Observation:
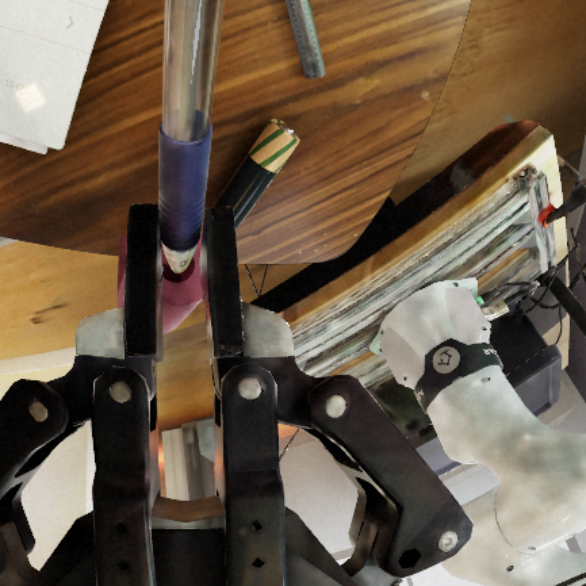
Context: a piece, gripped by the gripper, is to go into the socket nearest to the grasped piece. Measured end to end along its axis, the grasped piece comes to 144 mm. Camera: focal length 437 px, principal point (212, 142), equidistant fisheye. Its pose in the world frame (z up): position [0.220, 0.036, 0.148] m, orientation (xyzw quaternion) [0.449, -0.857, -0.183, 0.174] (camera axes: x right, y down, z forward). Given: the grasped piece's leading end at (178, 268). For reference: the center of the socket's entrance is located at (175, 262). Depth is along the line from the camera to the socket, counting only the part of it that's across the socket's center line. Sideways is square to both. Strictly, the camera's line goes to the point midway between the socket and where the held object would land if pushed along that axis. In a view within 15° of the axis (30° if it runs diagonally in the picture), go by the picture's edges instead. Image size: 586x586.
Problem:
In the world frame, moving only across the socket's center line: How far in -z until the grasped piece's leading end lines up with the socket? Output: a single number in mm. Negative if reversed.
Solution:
3.1

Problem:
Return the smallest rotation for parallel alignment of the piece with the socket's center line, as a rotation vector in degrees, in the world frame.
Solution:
[-1, -8, -12]

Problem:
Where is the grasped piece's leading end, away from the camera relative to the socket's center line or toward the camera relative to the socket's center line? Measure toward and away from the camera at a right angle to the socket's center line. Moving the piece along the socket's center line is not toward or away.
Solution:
Toward

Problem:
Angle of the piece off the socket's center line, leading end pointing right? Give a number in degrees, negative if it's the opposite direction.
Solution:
13.9

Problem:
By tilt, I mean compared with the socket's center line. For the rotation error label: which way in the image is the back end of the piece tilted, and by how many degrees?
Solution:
Left, 13.9°

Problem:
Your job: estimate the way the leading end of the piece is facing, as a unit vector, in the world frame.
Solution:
[-0.78, 0.56, -0.28]

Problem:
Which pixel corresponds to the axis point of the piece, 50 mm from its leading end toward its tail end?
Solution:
(184, 150)

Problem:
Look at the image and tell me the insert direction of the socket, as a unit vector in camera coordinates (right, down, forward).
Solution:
[-0.30, 0.61, 0.73]

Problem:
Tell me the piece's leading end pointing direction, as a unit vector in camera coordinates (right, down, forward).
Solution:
[-0.08, 0.71, 0.70]

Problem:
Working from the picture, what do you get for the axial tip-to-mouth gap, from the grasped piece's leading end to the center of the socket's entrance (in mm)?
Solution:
4.0 mm

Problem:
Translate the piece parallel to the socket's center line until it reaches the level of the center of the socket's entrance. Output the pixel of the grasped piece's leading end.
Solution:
(175, 273)

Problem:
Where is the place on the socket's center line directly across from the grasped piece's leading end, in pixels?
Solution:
(178, 257)

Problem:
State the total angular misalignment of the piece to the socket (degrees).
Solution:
13.9°

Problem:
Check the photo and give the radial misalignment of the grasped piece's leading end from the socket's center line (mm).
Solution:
3.4 mm
